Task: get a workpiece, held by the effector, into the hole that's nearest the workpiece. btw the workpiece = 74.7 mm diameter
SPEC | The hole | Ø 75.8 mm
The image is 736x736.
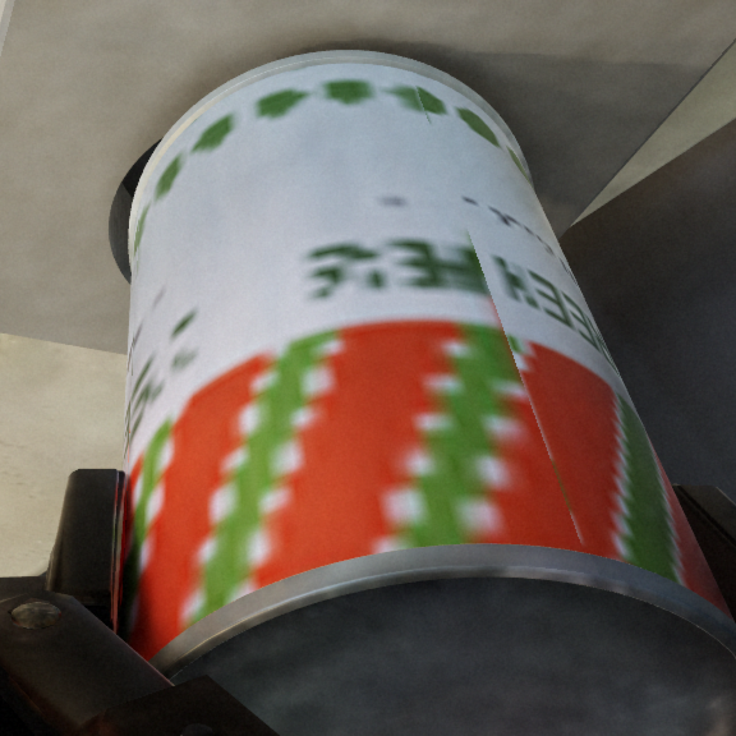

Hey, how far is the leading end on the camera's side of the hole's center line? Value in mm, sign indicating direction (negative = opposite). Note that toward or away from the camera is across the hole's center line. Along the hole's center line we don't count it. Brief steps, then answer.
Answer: Leading end at [329, 239], hole at [294, 232]
Gap along the axis ≈ 15.5 mm
Pushed straight in, it lands at [322, 178]
Its miss has a component of 50.9 px towards the camera
Scale that way ≈ 3.38 px/mm
Offset = 50.9 / 3.38 = 15.1 mm
=> 15.1

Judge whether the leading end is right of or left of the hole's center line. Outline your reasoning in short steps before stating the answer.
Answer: Leading end at [329, 239], hole at [294, 232]
Gap along the axis ≈ 15.5 mm
Pushed straight in, it lands at [322, 178]
Its miss has a component of 34.0 px right
Scale that way ≈ 5.05 px/mm
Offset = 34.0 / 5.05 = 6.7 mm
=> Right

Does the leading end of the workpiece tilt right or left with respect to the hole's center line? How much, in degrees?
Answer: Left, 2°

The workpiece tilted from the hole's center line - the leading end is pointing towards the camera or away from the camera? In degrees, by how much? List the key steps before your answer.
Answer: If it were straight, the workpiece would be seen about 50° from end-on
It's seen about 33° from end-on
Its tail end leans 50 - 33 = 17° towards the camera, so its leading end points away from the camera
=> Away, 17°

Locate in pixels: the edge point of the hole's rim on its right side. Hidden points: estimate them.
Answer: [482, 211]

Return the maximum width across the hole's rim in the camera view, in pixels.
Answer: 375 px

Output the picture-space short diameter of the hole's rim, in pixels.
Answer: 245 px

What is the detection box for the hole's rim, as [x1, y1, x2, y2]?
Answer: [108, 92, 482, 341]

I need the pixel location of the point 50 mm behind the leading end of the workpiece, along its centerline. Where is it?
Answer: [363, 416]

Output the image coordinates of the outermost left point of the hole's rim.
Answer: [112, 253]

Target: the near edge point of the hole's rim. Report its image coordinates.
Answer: [277, 94]

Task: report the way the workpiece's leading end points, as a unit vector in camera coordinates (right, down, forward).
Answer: [-0.01, -0.63, 0.78]

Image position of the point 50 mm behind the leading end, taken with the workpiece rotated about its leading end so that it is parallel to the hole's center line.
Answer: [355, 474]

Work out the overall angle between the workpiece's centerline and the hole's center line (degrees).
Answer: 17°
